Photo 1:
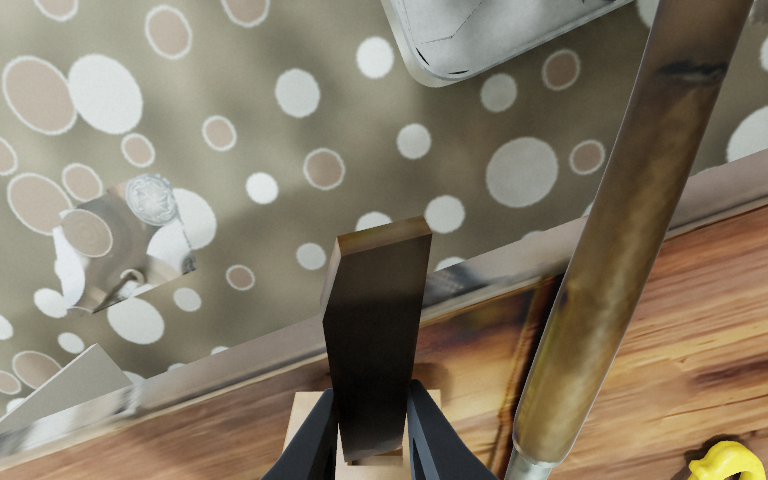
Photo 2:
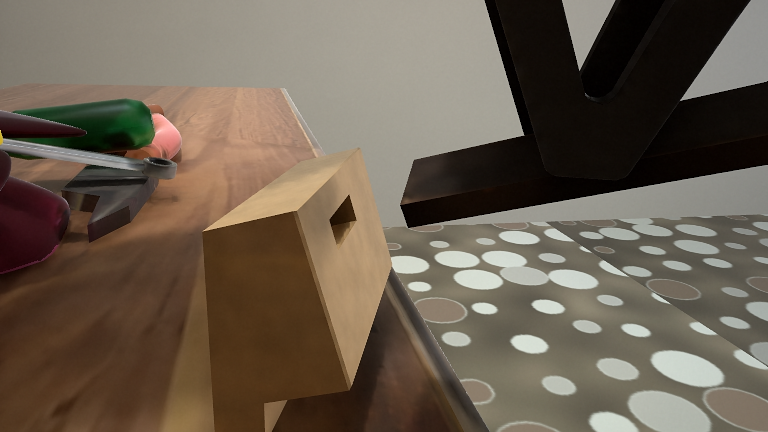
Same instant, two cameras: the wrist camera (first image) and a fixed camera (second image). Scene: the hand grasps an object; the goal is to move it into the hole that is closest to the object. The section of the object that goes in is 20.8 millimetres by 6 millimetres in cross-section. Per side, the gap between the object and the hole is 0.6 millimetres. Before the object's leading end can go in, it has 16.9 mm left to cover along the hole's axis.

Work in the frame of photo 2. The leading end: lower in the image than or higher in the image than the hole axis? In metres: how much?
higher, 0.0030 m
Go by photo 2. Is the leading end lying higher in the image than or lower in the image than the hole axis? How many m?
higher, 0.0030 m
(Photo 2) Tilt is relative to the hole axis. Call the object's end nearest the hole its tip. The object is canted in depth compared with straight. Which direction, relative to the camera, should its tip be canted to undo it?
Toward the camera
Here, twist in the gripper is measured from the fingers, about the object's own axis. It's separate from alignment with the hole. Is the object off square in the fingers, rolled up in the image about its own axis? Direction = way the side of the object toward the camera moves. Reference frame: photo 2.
no
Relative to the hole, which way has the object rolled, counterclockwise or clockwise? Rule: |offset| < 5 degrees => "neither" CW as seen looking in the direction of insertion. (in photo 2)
counterclockwise
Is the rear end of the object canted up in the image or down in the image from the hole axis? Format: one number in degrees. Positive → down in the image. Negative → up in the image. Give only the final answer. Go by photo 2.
+1
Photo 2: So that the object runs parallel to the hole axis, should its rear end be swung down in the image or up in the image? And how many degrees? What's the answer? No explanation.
up, 1 degree
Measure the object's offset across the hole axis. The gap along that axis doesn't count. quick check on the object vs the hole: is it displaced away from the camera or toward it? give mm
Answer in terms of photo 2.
toward the camera, 1.1 mm
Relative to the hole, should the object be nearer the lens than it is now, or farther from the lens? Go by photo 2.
Farther
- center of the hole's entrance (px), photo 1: [375, 455]
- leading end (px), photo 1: [371, 447]
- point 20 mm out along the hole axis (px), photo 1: [370, 434]
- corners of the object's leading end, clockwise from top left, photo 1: [342, 445], [397, 431], [401, 448], [344, 463]
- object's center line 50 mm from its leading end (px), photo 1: [372, 373]
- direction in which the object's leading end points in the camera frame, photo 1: [-0.02, 0.78, 0.63]
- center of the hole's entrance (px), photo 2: [344, 220]
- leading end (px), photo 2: [409, 192]
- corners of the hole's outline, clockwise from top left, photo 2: [349, 194], [356, 220], [338, 250], [329, 219]
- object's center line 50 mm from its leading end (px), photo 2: [645, 145]
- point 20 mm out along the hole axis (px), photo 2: [426, 202]
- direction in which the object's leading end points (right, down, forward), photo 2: [-0.94, 0.18, 0.30]
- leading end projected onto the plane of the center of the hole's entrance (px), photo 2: [340, 207]
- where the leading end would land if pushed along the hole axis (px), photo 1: [375, 464]
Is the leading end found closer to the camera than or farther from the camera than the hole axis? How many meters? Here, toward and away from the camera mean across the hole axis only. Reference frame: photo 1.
closer, 0.0031 m
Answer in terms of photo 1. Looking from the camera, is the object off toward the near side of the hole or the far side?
Near side
